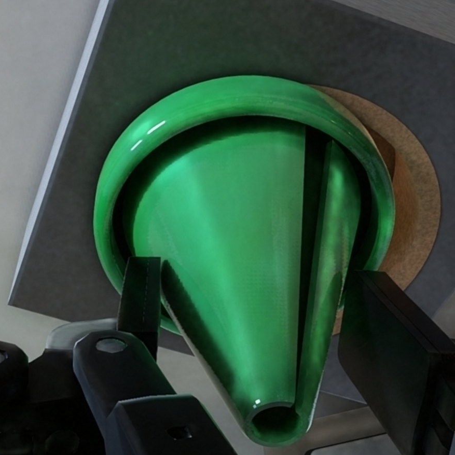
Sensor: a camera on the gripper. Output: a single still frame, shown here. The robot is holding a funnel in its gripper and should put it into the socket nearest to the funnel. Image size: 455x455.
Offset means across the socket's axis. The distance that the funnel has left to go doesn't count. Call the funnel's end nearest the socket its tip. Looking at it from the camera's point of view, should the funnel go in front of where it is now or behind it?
behind
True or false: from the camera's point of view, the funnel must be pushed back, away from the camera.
True
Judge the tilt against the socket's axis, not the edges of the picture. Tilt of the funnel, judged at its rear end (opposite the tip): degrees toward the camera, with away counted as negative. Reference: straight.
2°
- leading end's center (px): (238, 209)
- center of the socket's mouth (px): (272, 230)
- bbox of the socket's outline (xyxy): [131, 105, 418, 333]
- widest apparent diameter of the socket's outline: 289 px
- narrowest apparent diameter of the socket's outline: 227 px
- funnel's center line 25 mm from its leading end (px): (249, 270)
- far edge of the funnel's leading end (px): (256, 318)
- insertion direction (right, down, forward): [0.05, -0.59, 0.81]
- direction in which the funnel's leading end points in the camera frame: [0.03, -0.55, 0.84]
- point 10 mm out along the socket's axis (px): (276, 255)
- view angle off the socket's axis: 37°
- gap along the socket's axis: 2 mm
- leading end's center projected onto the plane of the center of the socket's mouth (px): (238, 204)
